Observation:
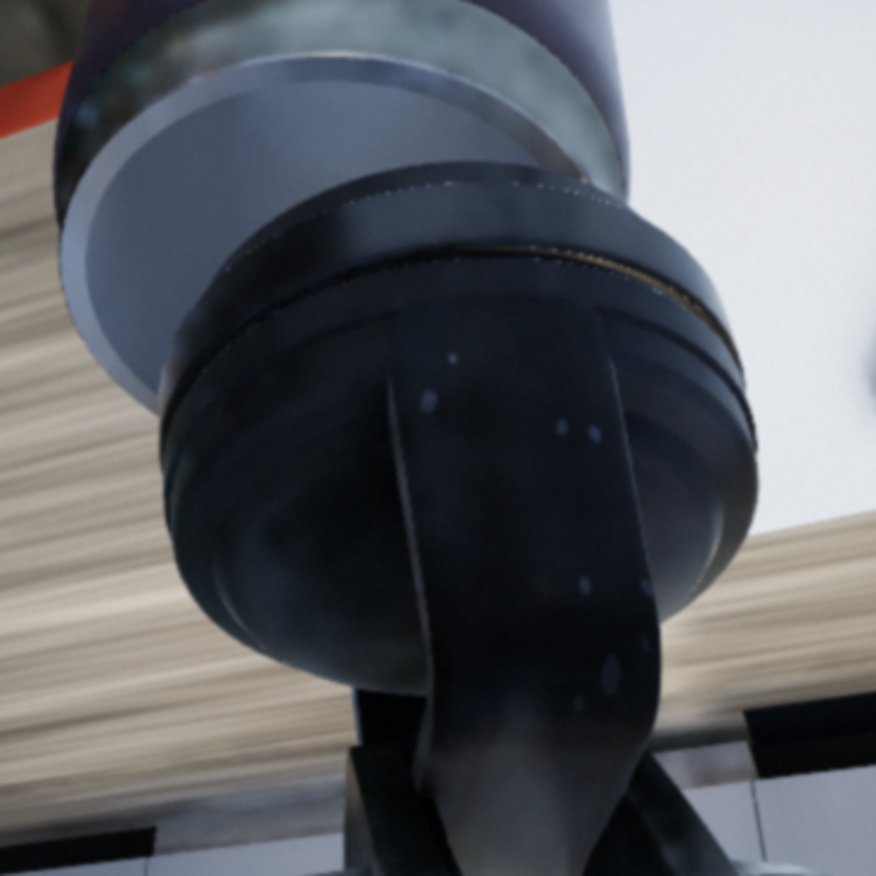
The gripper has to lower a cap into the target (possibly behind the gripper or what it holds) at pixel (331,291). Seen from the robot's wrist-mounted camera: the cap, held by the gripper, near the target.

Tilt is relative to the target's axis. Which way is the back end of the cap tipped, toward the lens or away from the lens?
Away from the lens
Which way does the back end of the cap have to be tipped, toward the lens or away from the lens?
Toward the lens
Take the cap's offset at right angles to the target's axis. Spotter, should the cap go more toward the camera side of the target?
Yes
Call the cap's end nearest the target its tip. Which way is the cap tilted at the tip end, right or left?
Left
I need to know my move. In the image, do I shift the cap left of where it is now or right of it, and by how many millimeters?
Left of it, 14.7 mm
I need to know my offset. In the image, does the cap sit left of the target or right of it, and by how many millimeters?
Right of it, 14.7 mm
